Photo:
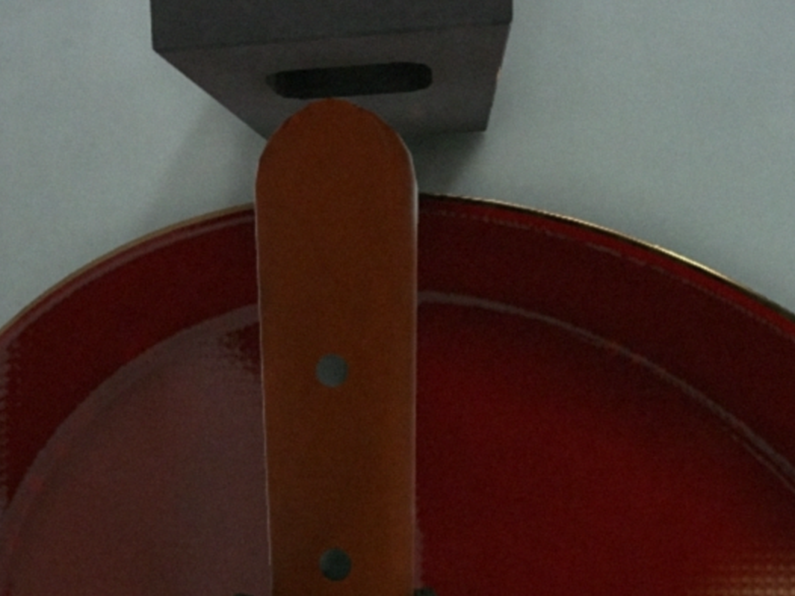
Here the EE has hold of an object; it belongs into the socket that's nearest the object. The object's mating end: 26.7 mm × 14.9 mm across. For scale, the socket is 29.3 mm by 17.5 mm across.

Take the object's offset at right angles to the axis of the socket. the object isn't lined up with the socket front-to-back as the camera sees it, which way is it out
forward, toward the camera
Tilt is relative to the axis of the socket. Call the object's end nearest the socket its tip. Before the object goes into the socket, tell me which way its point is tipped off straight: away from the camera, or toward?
Away
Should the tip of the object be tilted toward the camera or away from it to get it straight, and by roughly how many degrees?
Toward the camera, 5°
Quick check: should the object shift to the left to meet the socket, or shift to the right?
It should shift to the right.
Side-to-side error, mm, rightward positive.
-3 mm
